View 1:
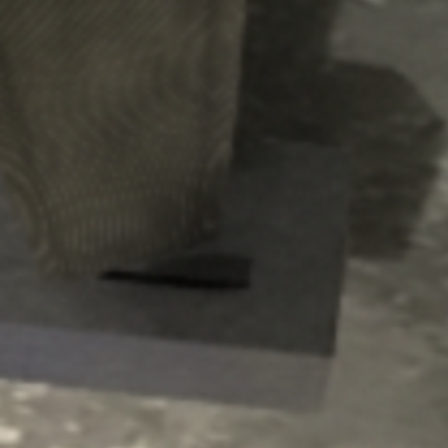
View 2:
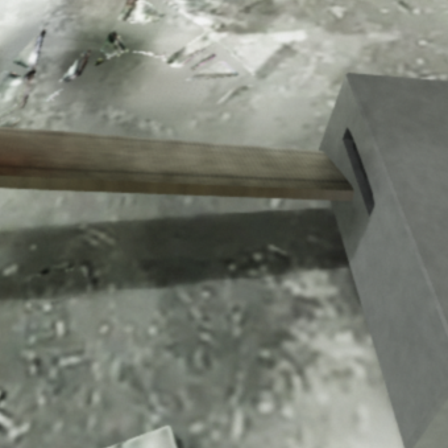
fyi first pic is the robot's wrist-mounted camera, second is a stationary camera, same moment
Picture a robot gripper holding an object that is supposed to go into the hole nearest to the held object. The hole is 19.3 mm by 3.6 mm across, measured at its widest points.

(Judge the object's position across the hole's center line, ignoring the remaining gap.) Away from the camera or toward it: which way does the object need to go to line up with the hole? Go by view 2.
away

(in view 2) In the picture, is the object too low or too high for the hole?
It's too low in the picture.

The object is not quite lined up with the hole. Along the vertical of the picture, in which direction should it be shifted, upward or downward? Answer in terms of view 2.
Upward

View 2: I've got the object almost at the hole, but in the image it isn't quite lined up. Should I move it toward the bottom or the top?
top

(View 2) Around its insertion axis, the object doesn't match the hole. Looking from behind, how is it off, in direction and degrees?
Counter-clockwise by 21°
